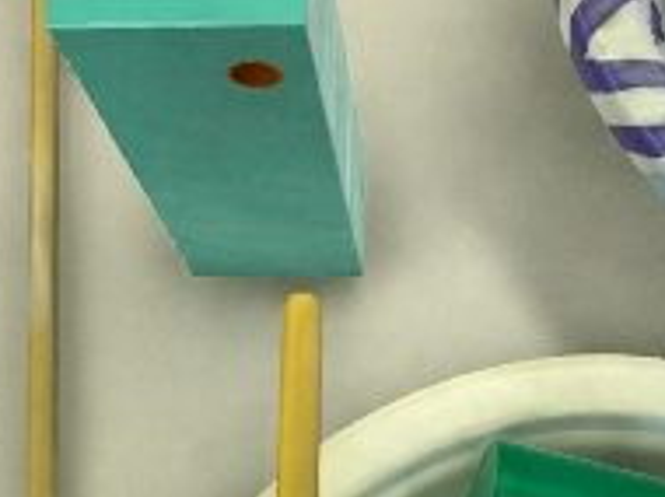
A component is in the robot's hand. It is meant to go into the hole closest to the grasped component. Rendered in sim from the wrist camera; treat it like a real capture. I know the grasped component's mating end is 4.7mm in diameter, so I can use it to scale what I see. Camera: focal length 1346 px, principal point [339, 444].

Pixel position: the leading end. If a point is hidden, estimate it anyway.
[303, 297]
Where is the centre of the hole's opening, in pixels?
[254, 74]
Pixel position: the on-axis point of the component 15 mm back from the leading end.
[299, 423]
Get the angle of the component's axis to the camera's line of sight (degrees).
71 degrees
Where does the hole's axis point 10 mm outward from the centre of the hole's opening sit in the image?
[250, 151]
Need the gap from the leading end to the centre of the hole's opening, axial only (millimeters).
28.9 mm
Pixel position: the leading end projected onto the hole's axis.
[243, 300]
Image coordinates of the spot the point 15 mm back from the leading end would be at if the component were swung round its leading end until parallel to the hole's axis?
[297, 423]
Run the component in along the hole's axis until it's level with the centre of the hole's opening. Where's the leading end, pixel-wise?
[313, 68]
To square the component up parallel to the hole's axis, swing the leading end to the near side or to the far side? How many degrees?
near side, 1 degree
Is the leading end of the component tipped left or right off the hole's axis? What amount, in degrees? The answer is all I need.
left, 1 degree
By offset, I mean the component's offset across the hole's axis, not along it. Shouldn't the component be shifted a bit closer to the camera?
No
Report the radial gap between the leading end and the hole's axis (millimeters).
7.4 mm
